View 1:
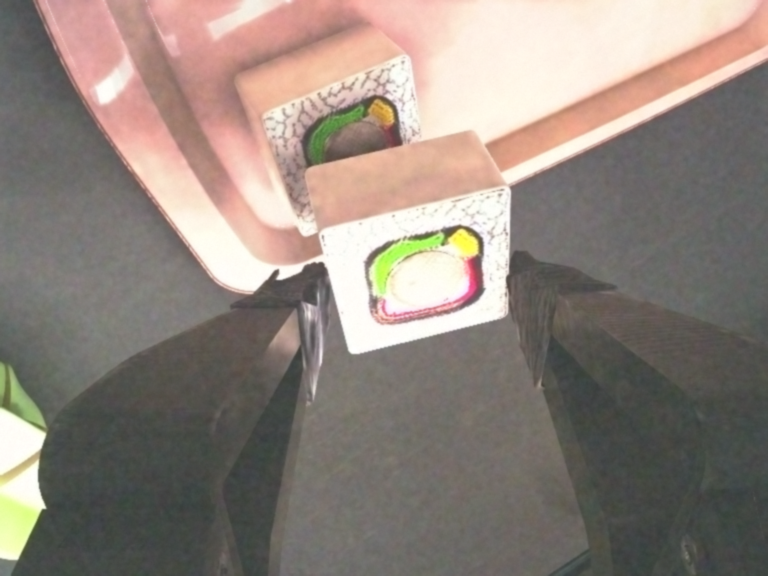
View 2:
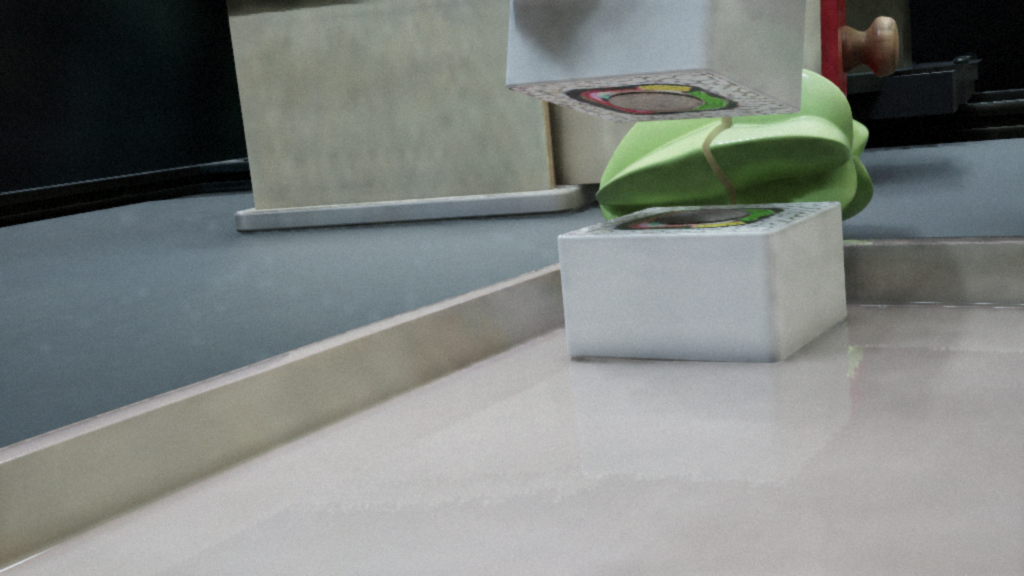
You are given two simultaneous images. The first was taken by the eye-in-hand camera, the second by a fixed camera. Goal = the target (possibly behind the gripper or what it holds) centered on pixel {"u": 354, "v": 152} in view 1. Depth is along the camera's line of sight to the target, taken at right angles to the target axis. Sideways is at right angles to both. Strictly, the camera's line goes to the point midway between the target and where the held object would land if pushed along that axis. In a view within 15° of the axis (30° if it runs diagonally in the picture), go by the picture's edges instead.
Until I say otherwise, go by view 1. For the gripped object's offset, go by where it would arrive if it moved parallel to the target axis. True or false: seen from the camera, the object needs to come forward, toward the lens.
True
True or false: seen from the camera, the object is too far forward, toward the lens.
False
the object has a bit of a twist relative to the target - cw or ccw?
cw
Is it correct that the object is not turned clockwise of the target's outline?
No
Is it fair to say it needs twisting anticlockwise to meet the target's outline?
Yes
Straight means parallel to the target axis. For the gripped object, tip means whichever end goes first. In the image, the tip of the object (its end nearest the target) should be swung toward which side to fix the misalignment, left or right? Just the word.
left
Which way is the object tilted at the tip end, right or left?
Right
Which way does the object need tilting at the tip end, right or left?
Left
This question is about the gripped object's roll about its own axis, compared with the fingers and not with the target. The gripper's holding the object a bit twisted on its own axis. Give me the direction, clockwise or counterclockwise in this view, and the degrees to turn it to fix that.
Clockwise, 6°
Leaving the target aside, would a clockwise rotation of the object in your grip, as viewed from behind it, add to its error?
No
